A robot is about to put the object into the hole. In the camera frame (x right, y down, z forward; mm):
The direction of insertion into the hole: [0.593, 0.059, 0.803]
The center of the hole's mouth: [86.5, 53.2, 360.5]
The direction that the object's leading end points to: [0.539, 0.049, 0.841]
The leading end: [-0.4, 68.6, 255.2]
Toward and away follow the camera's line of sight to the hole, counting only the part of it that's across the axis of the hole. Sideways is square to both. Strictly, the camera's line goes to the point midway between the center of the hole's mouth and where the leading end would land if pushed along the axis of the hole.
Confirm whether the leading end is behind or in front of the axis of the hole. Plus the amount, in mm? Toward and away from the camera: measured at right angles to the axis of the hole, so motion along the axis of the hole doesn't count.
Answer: 13.8 mm behind

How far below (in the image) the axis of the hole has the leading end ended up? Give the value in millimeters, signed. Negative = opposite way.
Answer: 20.3

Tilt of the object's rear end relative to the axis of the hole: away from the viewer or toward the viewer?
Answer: Toward

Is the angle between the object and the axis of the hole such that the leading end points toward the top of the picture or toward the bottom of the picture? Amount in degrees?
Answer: 1.6° up
